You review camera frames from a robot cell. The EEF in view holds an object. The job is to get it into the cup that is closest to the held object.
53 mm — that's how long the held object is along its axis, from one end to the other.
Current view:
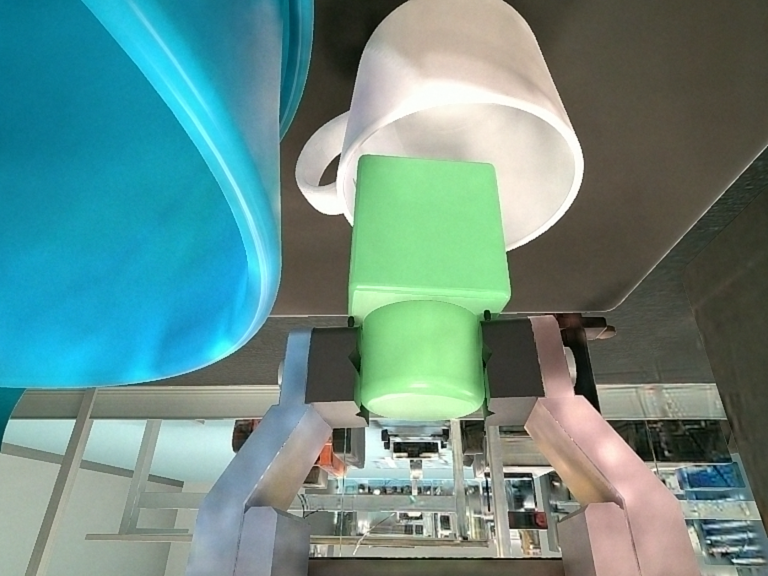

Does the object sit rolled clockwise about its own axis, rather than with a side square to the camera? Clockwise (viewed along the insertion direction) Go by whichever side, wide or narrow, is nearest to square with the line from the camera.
yes

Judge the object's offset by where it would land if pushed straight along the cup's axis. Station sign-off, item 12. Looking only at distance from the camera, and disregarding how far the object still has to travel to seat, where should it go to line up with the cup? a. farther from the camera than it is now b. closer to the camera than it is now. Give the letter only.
a

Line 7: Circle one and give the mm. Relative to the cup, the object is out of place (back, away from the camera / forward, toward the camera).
Forward, toward the camera, 3.2 mm

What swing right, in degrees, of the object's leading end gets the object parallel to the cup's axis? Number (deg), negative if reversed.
-1

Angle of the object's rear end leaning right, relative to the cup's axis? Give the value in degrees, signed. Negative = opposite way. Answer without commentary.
-1

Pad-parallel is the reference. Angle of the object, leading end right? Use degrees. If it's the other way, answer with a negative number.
2

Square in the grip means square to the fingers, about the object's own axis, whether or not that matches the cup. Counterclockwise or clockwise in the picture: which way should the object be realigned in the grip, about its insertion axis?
counterclockwise

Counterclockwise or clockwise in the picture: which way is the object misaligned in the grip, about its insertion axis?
clockwise

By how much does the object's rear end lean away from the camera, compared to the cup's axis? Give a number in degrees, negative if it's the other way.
-1

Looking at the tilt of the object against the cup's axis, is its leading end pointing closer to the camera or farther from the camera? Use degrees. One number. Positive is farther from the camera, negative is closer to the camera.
1

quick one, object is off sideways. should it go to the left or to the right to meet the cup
to the right

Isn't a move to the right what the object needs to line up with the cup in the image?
Yes

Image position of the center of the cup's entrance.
(454, 196)

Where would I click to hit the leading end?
(418, 201)

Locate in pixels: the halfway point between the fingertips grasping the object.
(419, 333)

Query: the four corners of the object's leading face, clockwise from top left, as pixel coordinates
(358, 150), (497, 160), (465, 240), (355, 233)

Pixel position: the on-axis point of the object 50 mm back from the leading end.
(421, 394)

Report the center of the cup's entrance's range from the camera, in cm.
12.2 cm

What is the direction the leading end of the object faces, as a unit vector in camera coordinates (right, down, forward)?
[0.03, -0.87, 0.49]

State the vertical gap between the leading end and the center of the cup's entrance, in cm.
0.32 cm

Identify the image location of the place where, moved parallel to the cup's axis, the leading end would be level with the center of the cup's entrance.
(418, 191)

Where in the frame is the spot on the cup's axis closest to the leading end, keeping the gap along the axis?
(455, 206)
